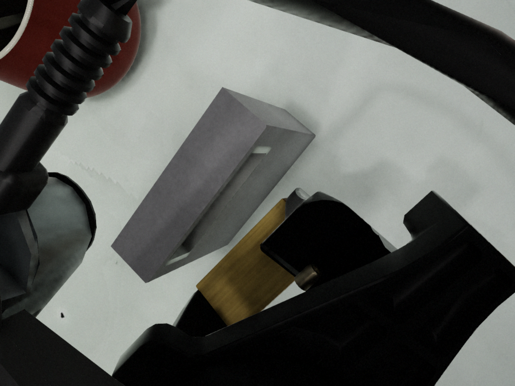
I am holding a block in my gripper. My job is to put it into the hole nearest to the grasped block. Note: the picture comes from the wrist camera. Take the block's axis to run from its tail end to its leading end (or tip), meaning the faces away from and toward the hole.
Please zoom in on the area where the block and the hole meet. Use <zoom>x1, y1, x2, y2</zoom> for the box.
<zoom>100, 90, 360, 350</zoom>
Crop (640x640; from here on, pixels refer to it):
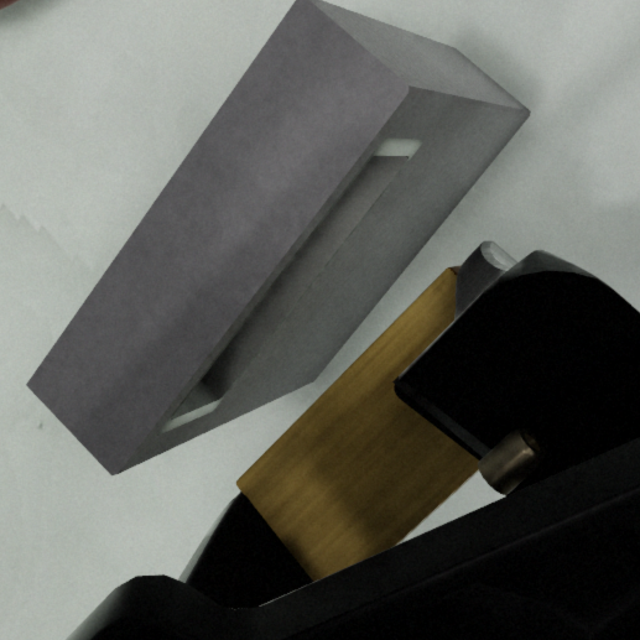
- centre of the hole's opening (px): (289, 288)
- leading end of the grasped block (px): (352, 373)
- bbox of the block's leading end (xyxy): [232, 260, 474, 483]
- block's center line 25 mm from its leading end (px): (444, 480)
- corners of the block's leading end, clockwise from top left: (448, 265), (474, 260), (271, 464), (232, 483)
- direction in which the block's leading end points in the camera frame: [-0.65, -0.72, 0.22]
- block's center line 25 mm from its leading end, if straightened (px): (454, 470)
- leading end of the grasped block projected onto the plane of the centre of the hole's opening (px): (282, 305)
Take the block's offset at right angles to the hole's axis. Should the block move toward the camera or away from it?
toward
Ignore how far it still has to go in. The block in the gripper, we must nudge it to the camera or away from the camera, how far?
To the camera, 4.7 mm.
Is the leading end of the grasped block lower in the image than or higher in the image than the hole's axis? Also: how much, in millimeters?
lower, 3.2 mm
